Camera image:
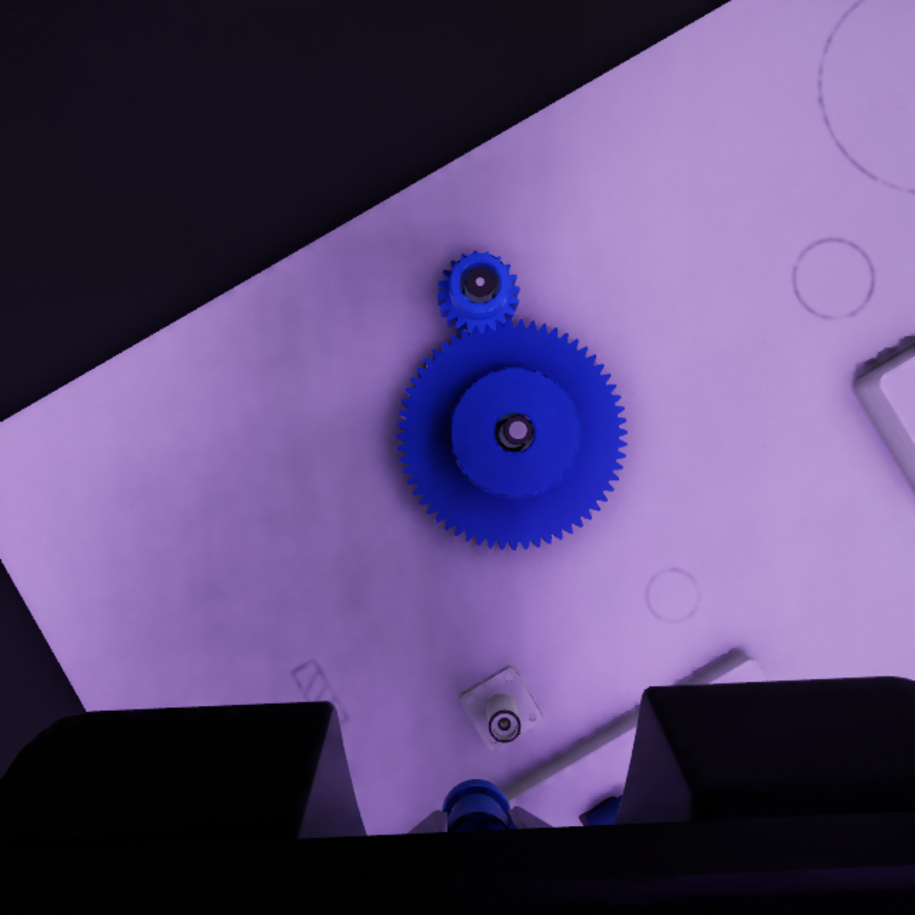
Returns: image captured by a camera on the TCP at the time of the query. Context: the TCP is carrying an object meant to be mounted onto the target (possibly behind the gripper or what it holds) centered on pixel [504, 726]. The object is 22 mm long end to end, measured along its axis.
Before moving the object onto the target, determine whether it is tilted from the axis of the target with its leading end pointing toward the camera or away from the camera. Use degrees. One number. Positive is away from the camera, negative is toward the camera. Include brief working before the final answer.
Leading end at [476, 813]
10 mm back along its center line: [477, 835]
If it were straight, that would be at [477, 835]
The difference has a component of 0.1 px toward the camera
At about 5.09 px/mm, that's 0.1 / 5.09 = 0.0 mm
Its rear end leans asin(0.0 / 10) = 0° that way
Answer: 0
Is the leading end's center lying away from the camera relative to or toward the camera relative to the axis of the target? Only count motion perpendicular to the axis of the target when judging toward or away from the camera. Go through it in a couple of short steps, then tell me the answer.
Leading end at [476, 813], target at [504, 726]
Gap along the axis ≈ 33.4 mm
Pushed straight on, it lands at [473, 754]
Its miss has a component of 23.8 px away from the camera
Scale that way ≈ 3.93 px/mm
Offset = 23.8 / 3.93 = 6.1 mm
Answer: away
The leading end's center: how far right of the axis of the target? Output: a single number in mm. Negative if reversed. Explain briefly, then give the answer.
Leading end at [476, 813], target at [504, 726]
Gap along the axis ≈ 33.4 mm
Pushed straight on, it lands at [473, 754]
Its miss has a component of 34.6 px left
Scale that way ≈ 3.89 px/mm
Offset = 34.6 / 3.89 = 8.9 mm
Answer: -8.9
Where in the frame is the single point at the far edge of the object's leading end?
[480, 848]
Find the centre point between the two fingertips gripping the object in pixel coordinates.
[474, 827]
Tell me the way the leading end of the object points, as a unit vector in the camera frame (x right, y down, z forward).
[0.00, 0.03, 1.00]
